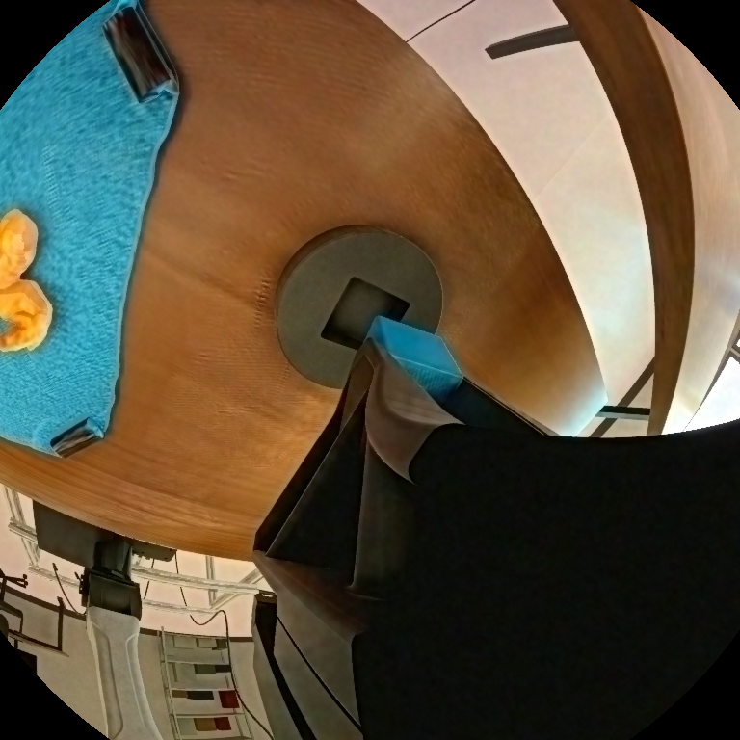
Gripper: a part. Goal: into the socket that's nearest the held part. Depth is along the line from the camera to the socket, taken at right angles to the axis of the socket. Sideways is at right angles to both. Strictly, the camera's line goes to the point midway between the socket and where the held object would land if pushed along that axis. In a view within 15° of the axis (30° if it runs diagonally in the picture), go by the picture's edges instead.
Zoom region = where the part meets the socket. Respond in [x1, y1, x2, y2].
[270, 230, 470, 430]
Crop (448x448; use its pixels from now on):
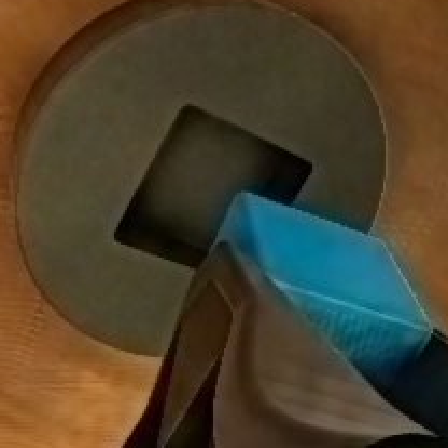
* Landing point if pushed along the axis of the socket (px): (230, 209)
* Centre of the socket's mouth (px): (215, 200)
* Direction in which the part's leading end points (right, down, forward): [-0.10, -0.57, 0.82]

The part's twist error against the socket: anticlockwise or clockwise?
The twist error is anticlockwise.

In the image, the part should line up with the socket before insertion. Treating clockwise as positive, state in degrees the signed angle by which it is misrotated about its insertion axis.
-8°

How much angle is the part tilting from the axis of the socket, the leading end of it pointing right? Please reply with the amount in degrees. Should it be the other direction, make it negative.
+10

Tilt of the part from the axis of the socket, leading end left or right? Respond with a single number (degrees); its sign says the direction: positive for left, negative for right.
-10
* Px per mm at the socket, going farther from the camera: 4.0
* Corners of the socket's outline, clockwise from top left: (184, 101), (316, 164), (241, 285), (110, 240)

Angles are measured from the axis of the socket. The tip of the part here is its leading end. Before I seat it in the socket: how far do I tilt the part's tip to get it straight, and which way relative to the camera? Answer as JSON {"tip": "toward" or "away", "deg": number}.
{"tip": "toward", "deg": 8}

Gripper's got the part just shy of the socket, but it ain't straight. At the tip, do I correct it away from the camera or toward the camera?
Toward
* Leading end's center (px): (281, 279)
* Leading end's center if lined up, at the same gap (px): (265, 270)

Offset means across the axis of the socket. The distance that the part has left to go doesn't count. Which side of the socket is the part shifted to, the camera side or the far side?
The far side, 4 mm.

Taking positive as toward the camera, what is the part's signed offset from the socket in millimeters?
-4 mm
